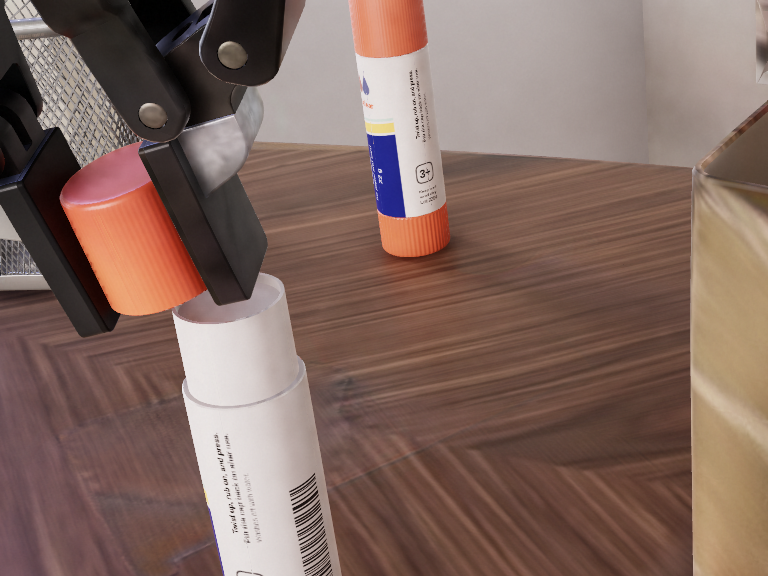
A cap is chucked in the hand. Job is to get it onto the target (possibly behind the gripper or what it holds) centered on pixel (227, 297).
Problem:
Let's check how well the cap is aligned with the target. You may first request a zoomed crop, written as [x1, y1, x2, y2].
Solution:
[0, 70, 360, 430]
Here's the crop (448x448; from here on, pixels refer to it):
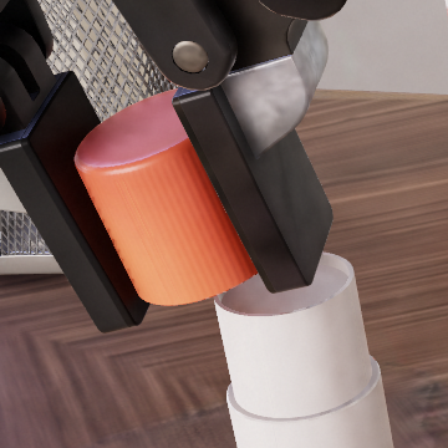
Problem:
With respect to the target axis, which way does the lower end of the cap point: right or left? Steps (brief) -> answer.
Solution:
Lower end at (213, 258)
20 mm back along its center line: (164, 154)
If it were straight, that would be at (188, 145)
The difference has a component of 25.6 px left
At about 6.39 px/mm, that's 25.6 / 6.39 = 4.0 mm
Its rear end leans asin(4.0 / 20) = 12° that way, so its lower end points right
Answer: right
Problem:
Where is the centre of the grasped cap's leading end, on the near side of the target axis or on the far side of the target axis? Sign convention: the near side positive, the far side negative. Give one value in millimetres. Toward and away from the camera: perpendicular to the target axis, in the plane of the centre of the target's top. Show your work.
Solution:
Lower end at (213, 258), target at (283, 282)
Gap along the axis ≈ 7.5 mm
Pushed straight on, it lands at (221, 298)
Its miss has a component of 3.6 px to the near side
Scale that way ≈ 2.58 px/mm
Offset = 3.6 / 2.58 = 1.4 mm
Answer: 1.4
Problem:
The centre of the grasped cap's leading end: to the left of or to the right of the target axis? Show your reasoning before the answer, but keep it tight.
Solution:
Lower end at (213, 258), target at (283, 282)
Gap along the axis ≈ 7.5 mm
Pushed straight on, it lands at (221, 298)
Its miss has a component of 63.8 px left
Scale that way ≈ 6.06 px/mm
Offset = 63.8 / 6.06 = 10.5 mm
Answer: left
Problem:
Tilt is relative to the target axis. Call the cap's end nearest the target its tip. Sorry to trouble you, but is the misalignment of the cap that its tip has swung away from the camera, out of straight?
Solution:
Yes
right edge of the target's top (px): (353, 268)
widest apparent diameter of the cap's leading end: 165 px
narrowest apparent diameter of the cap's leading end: 69 px
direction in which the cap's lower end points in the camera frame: [0.31, 0.82, 0.48]
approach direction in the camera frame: [0.13, 0.89, 0.44]
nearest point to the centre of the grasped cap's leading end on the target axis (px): (275, 242)
